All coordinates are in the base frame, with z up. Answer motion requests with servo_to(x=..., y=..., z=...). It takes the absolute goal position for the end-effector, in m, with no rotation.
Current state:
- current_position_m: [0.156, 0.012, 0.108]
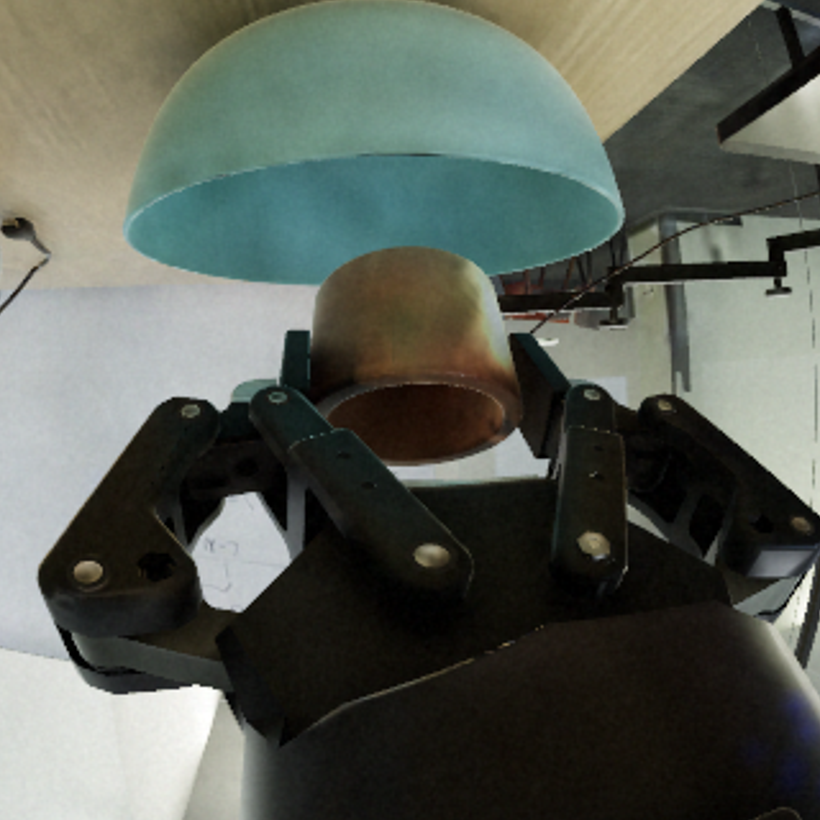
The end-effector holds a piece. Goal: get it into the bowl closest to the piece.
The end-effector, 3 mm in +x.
servo_to(x=0.159, y=0.012, z=0.108)
